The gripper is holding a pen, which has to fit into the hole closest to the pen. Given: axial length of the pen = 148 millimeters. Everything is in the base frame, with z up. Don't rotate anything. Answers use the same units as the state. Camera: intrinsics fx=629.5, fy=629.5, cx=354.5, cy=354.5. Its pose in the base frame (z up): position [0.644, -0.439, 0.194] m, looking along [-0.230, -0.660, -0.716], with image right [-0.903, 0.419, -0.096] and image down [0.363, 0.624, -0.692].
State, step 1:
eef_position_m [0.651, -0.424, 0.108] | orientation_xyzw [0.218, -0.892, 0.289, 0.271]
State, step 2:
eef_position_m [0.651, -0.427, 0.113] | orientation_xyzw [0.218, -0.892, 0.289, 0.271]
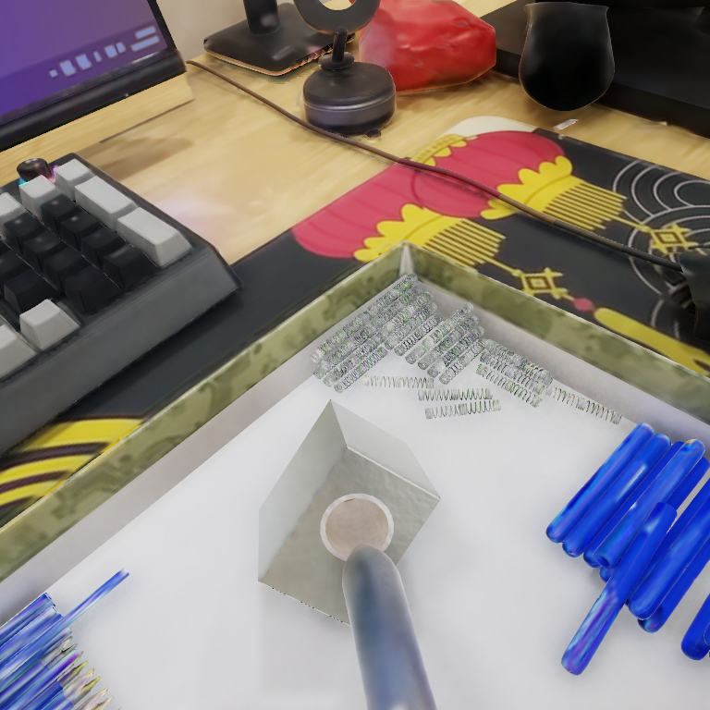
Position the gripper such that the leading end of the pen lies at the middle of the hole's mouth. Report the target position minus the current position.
[-0.001, -0.006, 0.003]

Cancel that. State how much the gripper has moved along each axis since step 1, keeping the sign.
[0.000, -0.003, 0.005]
